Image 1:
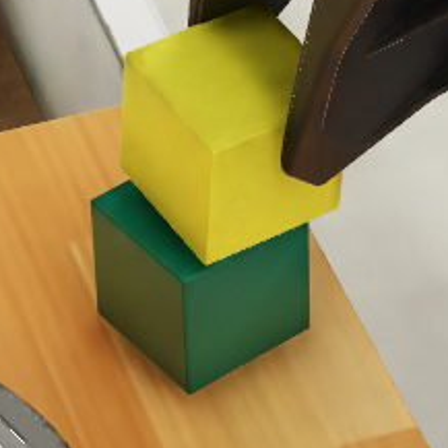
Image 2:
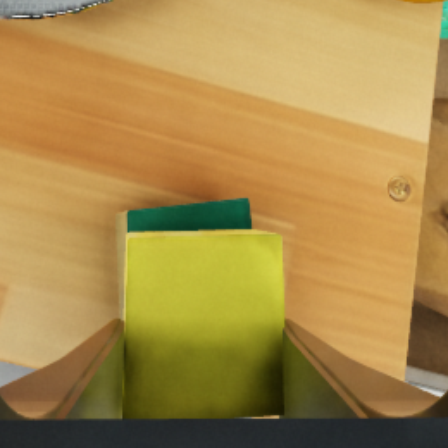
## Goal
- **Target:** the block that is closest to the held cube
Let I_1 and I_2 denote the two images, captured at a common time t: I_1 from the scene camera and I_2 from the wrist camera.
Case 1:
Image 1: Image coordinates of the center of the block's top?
[198, 205]
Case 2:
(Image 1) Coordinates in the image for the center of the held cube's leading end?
[229, 188]
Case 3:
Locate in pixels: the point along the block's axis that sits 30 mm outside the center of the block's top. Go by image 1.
[194, 80]
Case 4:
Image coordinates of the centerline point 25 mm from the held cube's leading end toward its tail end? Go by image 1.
[236, 89]
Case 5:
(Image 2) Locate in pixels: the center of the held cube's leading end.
[192, 304]
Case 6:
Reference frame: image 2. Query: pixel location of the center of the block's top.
[194, 273]
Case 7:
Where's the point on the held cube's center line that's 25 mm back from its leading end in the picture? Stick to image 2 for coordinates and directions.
[204, 322]
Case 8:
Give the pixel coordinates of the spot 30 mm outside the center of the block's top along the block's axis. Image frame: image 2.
[223, 281]
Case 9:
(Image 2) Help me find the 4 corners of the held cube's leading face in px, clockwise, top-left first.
[126, 232], [256, 229], [261, 380], [121, 388]
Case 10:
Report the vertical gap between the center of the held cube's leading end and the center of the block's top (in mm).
2.0 mm
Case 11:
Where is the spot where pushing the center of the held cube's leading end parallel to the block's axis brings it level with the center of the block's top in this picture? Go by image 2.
[190, 304]
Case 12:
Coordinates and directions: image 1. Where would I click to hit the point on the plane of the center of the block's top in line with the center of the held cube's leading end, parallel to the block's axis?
[229, 196]
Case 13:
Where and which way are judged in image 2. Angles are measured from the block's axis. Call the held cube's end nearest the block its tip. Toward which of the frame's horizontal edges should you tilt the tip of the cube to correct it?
Toward the bottom edge
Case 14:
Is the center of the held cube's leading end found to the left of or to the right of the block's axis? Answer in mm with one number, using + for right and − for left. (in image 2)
-0.9
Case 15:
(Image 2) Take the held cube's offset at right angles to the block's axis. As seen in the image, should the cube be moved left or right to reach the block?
Right
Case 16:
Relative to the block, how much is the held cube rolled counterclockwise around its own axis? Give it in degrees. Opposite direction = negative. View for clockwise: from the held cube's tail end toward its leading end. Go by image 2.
-4.0
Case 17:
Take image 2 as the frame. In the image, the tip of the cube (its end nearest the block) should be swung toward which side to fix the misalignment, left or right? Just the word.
left
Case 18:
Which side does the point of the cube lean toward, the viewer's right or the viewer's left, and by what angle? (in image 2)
The viewer's right, 4.8°
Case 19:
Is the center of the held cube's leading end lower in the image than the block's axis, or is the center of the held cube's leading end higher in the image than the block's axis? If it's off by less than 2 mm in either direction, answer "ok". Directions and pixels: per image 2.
Lower
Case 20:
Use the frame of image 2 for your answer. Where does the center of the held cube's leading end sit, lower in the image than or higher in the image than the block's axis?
Lower
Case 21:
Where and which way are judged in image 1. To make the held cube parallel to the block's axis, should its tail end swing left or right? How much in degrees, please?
Left, 4.1 degrees
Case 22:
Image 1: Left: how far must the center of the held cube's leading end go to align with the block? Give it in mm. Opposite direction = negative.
5.7
